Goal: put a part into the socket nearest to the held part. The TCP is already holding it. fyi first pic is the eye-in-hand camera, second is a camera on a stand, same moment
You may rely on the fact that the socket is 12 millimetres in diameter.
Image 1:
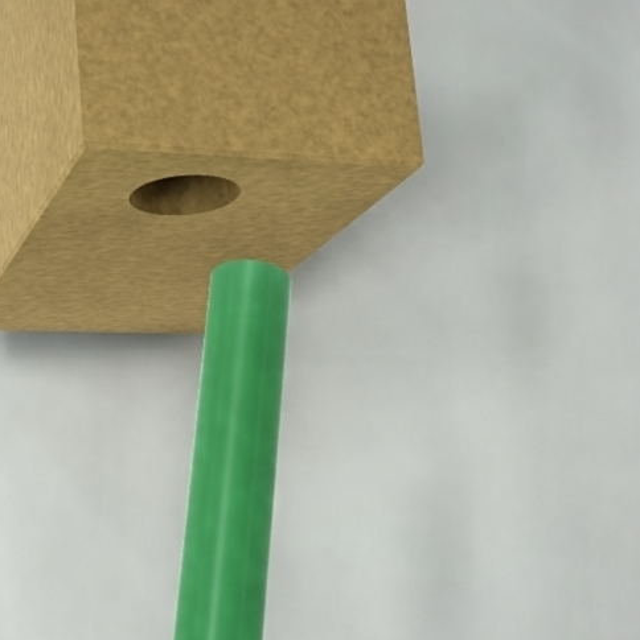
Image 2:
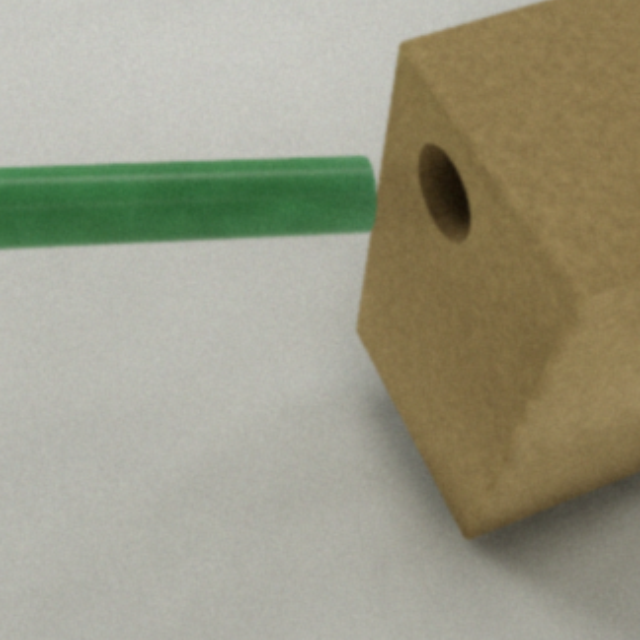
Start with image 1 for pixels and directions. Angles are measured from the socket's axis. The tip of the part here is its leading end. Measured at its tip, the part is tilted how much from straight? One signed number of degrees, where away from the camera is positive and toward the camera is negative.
+11°
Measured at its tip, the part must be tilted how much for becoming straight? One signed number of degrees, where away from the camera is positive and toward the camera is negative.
-11°
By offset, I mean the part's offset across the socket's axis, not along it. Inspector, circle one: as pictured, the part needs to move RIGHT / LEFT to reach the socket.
Left
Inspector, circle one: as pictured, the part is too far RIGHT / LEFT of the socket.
Right
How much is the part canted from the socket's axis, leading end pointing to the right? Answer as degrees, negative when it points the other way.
10
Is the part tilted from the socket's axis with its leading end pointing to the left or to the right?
right
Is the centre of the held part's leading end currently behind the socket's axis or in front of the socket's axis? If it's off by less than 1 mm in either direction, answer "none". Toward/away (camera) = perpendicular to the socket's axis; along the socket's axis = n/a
in front
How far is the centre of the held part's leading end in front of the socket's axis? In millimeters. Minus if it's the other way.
7
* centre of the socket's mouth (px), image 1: (184, 195)
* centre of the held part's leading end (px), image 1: (251, 279)
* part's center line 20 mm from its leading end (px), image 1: (232, 468)
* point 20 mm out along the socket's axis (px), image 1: (199, 379)
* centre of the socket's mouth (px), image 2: (443, 193)
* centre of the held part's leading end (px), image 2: (364, 194)
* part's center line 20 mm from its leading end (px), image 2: (170, 203)
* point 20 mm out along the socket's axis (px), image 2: (280, 246)
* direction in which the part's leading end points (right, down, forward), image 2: [0.99, -0.04, 0.14]
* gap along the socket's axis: 12 mm
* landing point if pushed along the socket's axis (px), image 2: (469, 161)
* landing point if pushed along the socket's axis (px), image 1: (241, 165)
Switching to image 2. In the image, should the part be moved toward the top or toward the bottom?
Bottom
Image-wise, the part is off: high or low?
High
